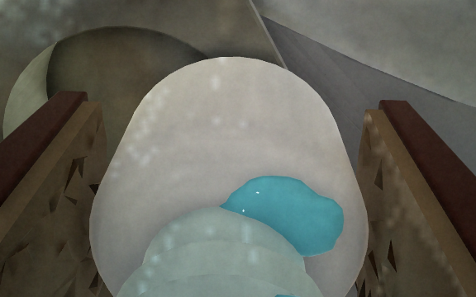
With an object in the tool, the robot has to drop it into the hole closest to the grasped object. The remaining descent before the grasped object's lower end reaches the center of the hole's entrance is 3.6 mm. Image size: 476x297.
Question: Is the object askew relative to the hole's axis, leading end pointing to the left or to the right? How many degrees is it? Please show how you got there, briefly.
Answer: Leading end at (233, 162)
20 mm back along its center line: (230, 242)
If it were straight, that would be at (242, 241)
The difference has a component of 11.7 px to the left
At about 9.03 px/mm, that's 11.7 / 9.03 = 1.3 mm
Its tail end leans asin(1.3 / 20) = 4° that way, so its leading end points to the right
=> 4 degrees right

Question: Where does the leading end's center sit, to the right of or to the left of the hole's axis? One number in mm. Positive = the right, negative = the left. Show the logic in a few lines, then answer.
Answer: Leading end at (233, 162), hole at (130, 146)
Gap along the axis ≈ 3.6 mm
Pushed straight in, it lands at (232, 151)
Its miss has a component of 102.3 px to the right
Scale that way ≈ 6.87 px/mm
Offset = 102.3 / 6.87 = 14.9 mm
=> 14.9

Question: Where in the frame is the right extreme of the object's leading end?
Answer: (339, 174)

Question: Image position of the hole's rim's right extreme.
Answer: (250, 157)

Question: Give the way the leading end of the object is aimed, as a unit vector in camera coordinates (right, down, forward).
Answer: [-0.03, -0.42, 0.91]

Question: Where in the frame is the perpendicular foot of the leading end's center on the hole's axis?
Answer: (127, 157)
